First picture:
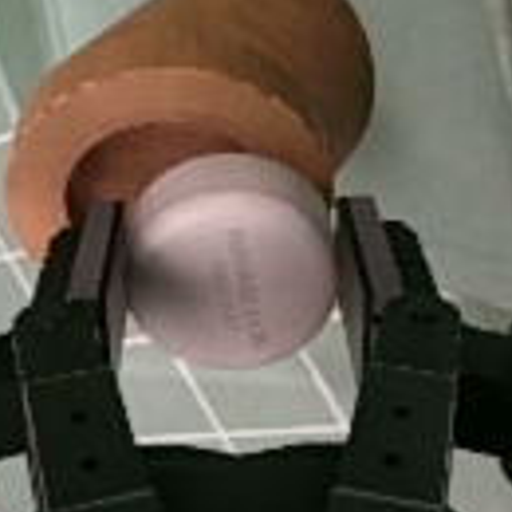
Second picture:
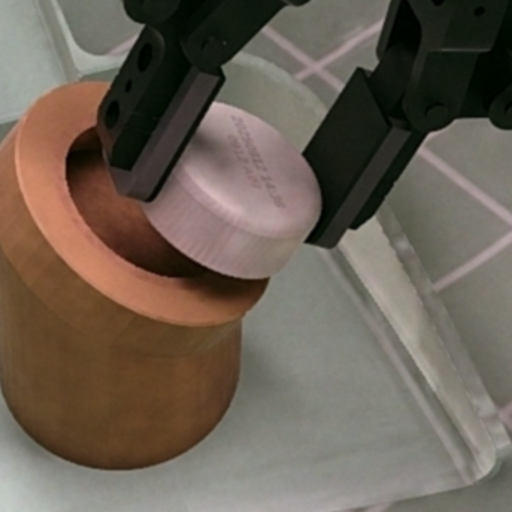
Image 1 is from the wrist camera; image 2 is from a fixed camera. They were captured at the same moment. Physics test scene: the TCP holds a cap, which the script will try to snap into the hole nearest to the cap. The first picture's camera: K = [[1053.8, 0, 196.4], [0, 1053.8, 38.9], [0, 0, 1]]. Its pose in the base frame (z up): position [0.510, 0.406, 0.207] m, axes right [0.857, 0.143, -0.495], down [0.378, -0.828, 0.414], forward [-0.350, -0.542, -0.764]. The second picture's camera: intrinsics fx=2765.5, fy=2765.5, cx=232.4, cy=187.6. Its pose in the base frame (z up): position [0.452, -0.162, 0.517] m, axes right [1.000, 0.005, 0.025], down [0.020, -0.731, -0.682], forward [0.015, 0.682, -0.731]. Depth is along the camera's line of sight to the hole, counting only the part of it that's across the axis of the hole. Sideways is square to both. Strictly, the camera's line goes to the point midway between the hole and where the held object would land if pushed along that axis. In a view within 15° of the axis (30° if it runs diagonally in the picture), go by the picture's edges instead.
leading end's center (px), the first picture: (230, 240)
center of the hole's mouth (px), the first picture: (168, 204)
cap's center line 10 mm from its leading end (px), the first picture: (231, 271)
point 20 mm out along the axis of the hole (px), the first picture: (166, 276)
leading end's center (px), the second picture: (211, 211)
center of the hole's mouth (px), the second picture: (148, 199)
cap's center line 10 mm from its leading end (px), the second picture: (233, 180)
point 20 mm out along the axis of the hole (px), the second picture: (194, 147)
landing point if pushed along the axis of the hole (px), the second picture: (197, 227)
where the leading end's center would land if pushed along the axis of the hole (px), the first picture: (229, 219)
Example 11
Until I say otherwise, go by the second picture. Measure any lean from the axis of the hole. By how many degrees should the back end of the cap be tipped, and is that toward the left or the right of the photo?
5°, toward the right.
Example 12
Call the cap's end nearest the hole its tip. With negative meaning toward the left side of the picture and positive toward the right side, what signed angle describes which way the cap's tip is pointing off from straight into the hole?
+5°
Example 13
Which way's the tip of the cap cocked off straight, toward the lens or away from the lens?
Toward
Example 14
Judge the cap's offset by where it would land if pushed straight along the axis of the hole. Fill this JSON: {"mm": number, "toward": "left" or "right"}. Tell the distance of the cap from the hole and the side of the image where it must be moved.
{"mm": 12.4, "toward": "left"}
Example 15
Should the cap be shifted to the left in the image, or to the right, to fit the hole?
It should be shifted to the left.
